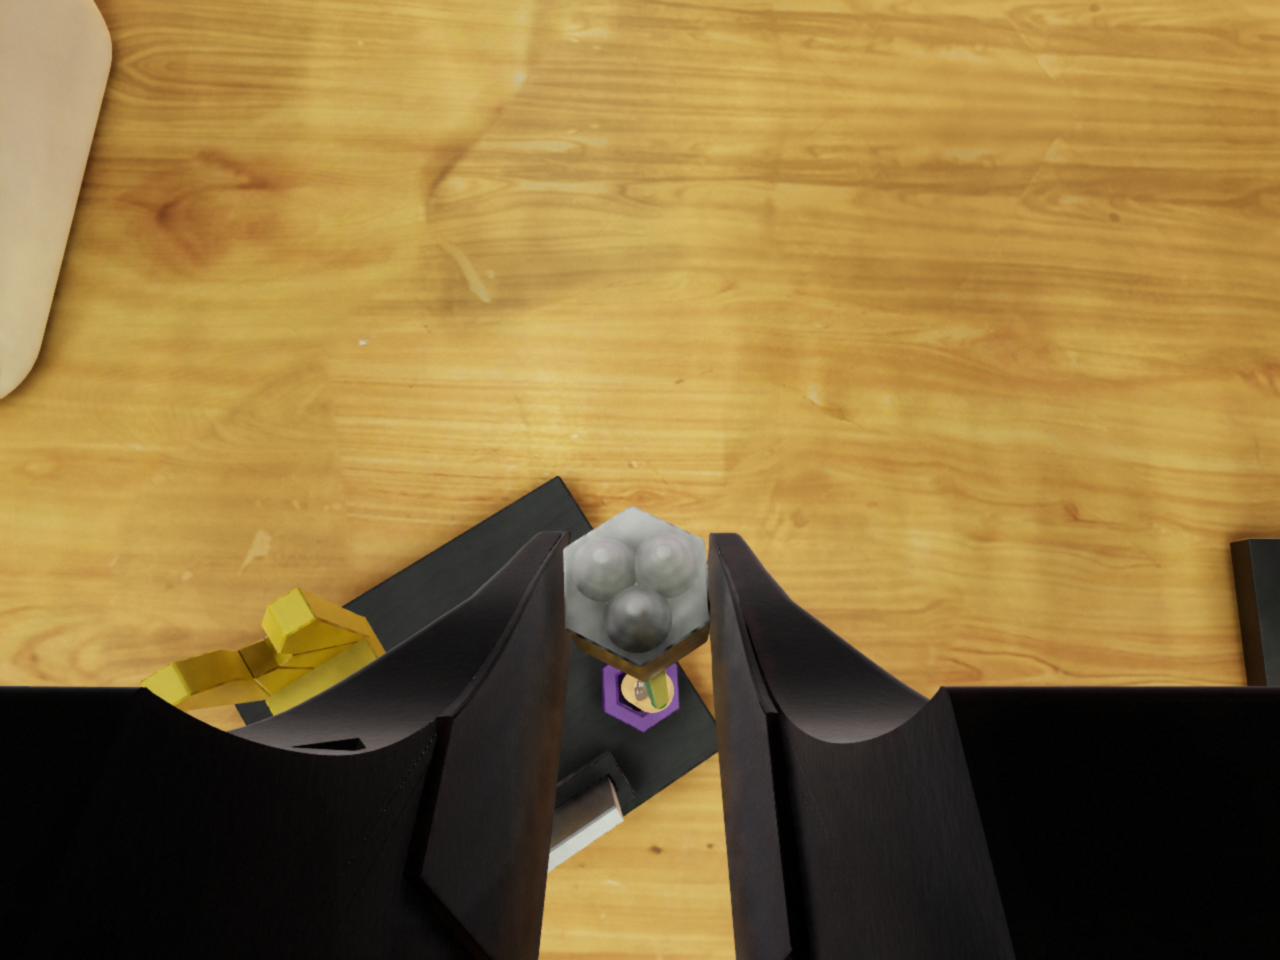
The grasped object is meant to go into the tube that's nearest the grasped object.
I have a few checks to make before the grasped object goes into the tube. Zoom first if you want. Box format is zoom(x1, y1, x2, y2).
zoom(590, 640, 690, 740)
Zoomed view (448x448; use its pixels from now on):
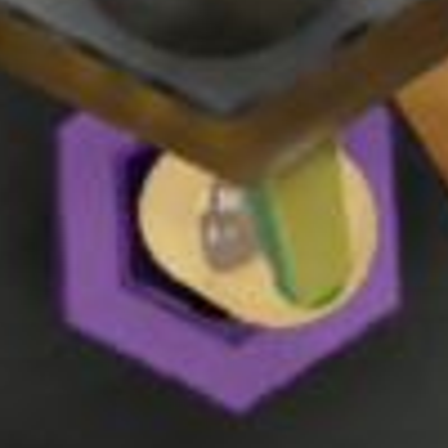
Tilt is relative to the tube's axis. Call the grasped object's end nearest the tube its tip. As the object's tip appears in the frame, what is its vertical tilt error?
Tip tilted down
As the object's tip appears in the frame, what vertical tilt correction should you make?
Tip tilted up
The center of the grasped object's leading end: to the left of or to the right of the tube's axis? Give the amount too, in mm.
right, 0.3 mm
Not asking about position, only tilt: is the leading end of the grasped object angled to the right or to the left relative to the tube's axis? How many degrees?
right, 5.9°
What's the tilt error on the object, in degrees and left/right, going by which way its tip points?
5.9° right
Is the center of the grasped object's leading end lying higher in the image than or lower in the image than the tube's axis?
lower
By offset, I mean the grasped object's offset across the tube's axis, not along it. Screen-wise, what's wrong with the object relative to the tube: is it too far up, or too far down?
It's too far down on the screen.
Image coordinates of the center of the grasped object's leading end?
[311, 274]
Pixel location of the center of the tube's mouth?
[280, 226]
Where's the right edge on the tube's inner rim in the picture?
[361, 226]
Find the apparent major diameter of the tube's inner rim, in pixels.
167 px
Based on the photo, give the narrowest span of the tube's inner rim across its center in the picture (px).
160 px
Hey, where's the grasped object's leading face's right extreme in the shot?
[347, 274]
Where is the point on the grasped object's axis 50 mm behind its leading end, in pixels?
[289, 163]
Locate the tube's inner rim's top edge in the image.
[279, 143]
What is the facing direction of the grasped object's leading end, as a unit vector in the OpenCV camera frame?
[0.04, 0.33, 0.94]
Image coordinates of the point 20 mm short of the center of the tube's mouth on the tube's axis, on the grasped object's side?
[304, 231]
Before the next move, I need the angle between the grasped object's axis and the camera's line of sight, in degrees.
6.3°
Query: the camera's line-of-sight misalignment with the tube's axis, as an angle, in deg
4.4°
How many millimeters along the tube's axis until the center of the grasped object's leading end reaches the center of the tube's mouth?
Unclear from nearly end-on: probably 0 to 30 mm. A look from the side would help.
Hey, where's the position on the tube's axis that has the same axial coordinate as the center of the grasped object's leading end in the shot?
[305, 232]
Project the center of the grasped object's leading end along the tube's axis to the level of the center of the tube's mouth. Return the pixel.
[285, 266]
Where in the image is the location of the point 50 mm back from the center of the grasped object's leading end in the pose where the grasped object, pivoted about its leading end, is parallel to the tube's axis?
[395, 302]
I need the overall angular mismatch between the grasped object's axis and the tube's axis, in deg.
9.6°
